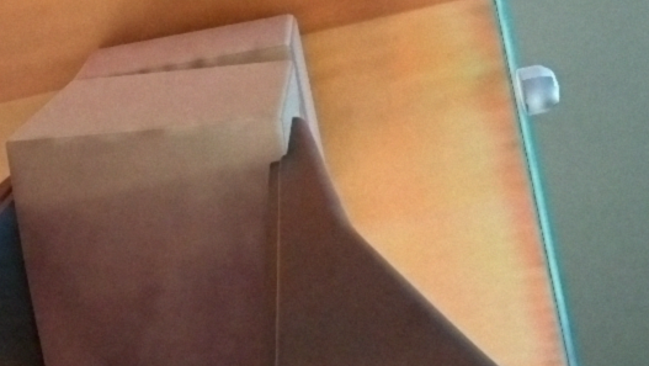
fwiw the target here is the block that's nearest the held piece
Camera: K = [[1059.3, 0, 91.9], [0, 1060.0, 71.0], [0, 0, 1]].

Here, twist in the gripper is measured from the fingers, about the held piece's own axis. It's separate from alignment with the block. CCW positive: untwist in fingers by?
+5°
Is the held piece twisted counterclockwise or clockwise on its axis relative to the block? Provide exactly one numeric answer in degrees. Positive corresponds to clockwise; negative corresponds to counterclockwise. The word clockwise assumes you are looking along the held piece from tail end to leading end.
+5
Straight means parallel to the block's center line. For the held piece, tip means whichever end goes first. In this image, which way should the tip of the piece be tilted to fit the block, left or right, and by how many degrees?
Left, 2 degrees
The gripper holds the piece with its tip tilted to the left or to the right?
The tip is tilted to the right.
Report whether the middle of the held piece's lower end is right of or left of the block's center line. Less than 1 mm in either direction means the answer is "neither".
neither
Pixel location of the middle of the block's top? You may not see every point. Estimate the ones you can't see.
(199, 163)
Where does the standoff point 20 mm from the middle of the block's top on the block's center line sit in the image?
(180, 229)
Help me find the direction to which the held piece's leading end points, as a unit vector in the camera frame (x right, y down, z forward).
[0.22, -0.21, 0.95]
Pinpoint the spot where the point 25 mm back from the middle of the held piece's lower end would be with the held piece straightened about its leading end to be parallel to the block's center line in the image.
(165, 267)
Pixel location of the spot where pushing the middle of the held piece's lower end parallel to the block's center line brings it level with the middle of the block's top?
(196, 164)
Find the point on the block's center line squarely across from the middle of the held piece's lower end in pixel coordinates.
(196, 175)
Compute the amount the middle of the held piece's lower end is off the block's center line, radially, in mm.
1 mm
